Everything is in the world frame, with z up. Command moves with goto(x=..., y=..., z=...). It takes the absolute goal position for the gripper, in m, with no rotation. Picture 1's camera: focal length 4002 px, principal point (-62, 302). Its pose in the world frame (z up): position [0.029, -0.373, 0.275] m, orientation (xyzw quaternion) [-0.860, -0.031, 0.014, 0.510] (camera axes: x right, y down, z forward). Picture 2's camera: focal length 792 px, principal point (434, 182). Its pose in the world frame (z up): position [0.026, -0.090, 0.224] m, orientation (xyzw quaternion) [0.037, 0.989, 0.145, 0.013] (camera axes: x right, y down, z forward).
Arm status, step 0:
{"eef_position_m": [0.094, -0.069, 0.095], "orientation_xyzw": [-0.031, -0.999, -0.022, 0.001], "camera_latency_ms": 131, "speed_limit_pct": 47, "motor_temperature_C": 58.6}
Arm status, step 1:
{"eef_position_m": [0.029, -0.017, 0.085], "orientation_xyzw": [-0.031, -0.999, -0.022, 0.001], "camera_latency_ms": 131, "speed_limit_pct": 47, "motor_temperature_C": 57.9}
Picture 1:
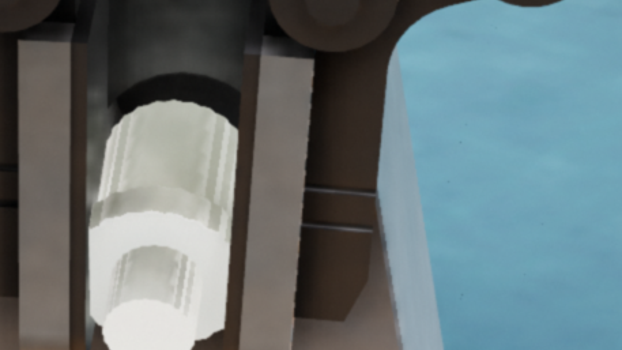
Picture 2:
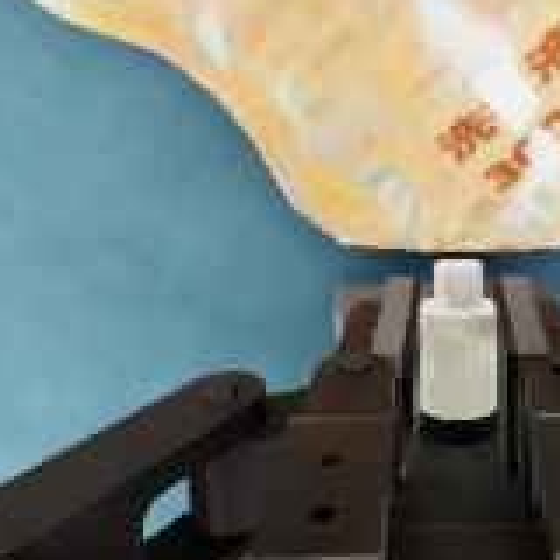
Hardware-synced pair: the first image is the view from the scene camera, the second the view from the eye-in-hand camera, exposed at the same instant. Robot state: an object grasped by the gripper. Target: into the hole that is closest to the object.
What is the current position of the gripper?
[0.029, -0.017, 0.085]
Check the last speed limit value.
47%
